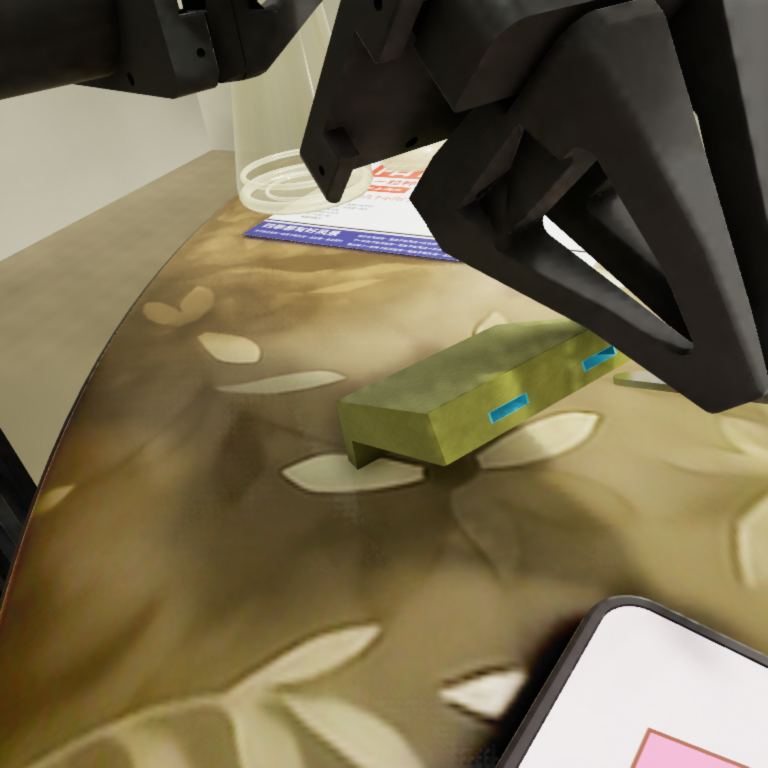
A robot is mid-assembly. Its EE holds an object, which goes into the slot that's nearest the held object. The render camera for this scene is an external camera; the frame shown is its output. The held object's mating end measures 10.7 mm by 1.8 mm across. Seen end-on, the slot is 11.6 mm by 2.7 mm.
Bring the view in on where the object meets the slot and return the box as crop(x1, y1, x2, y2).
crop(550, 320, 680, 450)
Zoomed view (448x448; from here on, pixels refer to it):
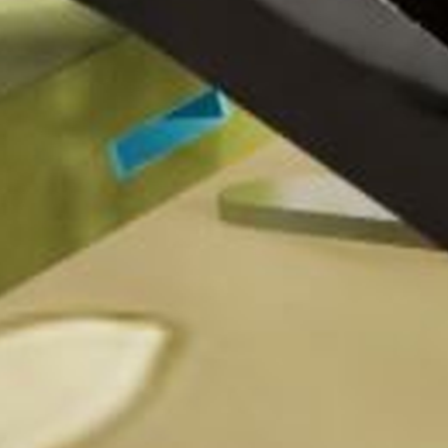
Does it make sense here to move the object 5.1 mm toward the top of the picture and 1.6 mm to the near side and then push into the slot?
No. Swing the object's rear end 4° toward the top of the picture, pivoting on its leading end. Twist it 12° counterclockwise, as seen from its rear end. Then make that move, and slide it straight in.
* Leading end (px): [235, 195]
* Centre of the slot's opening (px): [170, 130]
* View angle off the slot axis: 46°
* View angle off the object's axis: 49°
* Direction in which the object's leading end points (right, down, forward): [-0.47, -0.10, 0.88]
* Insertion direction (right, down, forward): [-0.45, -0.03, 0.89]
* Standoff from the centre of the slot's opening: 5.2 mm
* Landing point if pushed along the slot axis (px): [184, 194]
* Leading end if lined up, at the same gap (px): [222, 129]
